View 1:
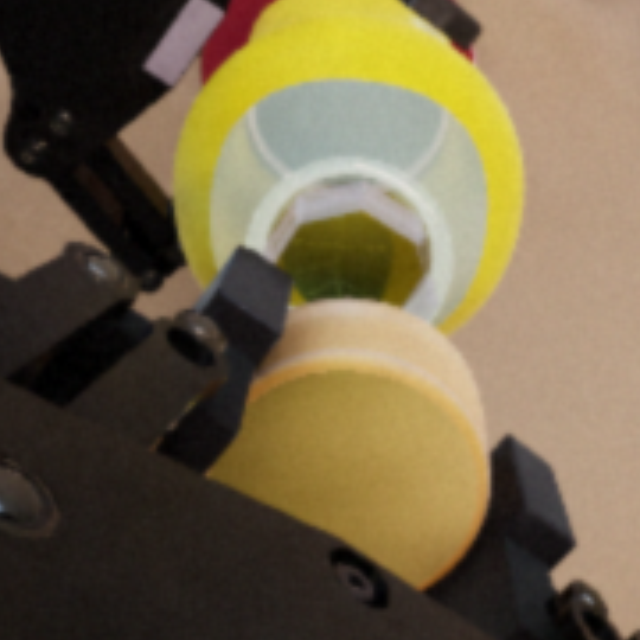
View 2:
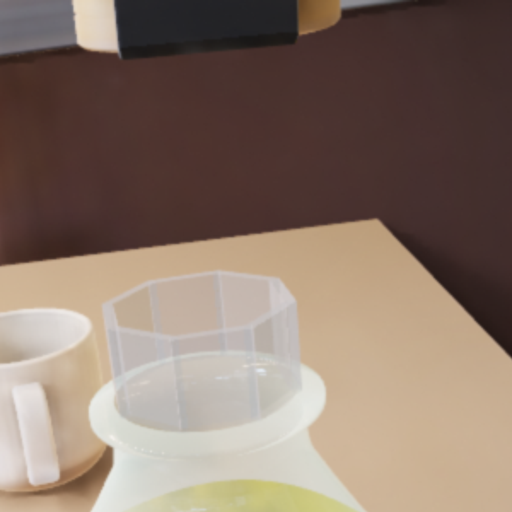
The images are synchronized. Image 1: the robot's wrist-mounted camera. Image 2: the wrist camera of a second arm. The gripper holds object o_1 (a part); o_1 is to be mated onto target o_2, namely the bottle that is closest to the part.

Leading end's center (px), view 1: (345, 425)
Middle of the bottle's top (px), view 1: (347, 289)
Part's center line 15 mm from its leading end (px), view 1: (343, 488)
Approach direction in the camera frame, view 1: [0.09, -0.39, 0.92]
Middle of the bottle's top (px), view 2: (196, 302)
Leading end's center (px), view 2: (208, 32)
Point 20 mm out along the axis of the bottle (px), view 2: (180, 148)
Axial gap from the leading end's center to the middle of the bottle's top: 32.6 mm
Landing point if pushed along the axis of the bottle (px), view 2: (231, 289)
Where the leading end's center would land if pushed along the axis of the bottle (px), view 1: (346, 329)
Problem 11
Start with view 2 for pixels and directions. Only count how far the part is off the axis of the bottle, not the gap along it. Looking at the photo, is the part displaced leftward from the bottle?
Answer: No
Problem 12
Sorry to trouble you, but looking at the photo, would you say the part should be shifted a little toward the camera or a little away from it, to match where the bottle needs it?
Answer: toward
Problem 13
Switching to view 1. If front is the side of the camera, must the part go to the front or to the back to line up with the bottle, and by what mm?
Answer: To the front, 6.1 mm.
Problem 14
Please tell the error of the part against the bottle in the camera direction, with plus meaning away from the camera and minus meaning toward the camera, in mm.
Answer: +6.1 mm
